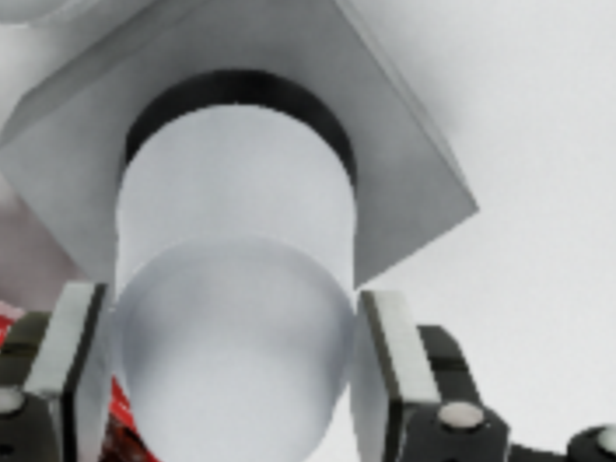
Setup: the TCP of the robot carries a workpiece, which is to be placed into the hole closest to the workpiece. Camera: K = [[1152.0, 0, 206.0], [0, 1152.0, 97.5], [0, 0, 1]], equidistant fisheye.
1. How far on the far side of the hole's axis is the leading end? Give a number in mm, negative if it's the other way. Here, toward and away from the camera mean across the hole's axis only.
+3
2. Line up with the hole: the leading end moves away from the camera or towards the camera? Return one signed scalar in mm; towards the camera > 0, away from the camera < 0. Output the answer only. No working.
+3
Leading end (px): [235, 216]
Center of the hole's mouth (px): [237, 184]
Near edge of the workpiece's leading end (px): [239, 103]
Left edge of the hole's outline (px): [117, 180]
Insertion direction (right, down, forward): [0.04, -0.31, 0.95]
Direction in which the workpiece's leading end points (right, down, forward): [0.03, -0.31, 0.95]
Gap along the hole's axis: 9 mm
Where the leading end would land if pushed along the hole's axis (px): [236, 197]
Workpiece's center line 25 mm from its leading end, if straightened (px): [233, 273]
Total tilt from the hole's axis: 0°
